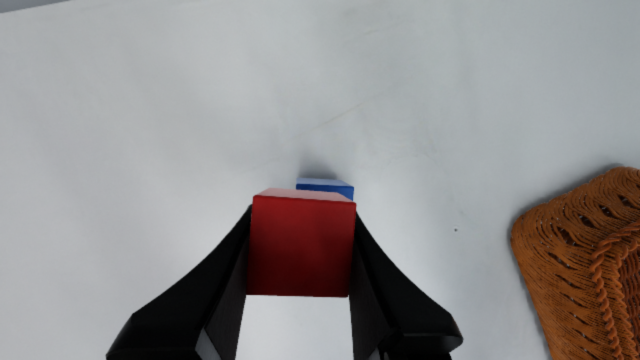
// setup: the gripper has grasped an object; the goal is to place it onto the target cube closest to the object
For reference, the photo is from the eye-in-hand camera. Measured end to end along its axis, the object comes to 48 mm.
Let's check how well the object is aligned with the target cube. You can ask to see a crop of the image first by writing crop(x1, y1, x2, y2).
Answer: crop(190, 120, 370, 300)
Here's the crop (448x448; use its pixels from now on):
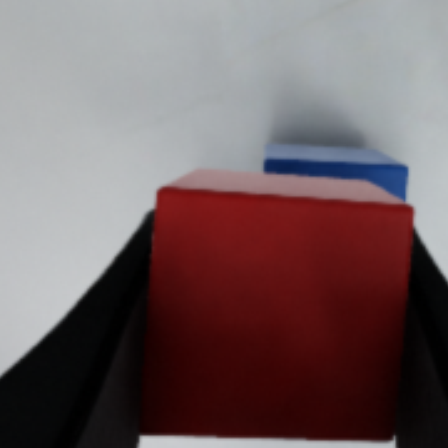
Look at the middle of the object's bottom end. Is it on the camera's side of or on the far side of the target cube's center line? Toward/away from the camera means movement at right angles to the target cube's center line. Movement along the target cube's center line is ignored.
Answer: camera's side
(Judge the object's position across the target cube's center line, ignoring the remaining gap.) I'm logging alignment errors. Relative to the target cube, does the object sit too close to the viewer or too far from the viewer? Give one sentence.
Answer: It sits too close to the viewer.
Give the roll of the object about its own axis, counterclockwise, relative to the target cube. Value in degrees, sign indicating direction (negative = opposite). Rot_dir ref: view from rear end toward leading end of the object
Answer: -1.5
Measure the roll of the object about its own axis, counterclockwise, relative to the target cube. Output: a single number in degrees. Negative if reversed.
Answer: -1.5
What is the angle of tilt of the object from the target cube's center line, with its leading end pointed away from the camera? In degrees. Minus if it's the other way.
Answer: 4.3
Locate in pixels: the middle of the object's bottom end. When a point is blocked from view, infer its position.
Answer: (277, 256)
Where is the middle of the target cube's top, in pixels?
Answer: (333, 233)
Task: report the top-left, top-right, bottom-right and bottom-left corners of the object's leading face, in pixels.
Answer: (195, 167), (370, 180), (356, 342), (182, 334)
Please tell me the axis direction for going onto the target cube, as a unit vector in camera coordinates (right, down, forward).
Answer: [-0.11, -0.11, 0.99]
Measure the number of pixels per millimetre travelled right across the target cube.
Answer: 3.0
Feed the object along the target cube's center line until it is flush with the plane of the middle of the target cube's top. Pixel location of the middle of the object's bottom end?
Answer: (275, 229)
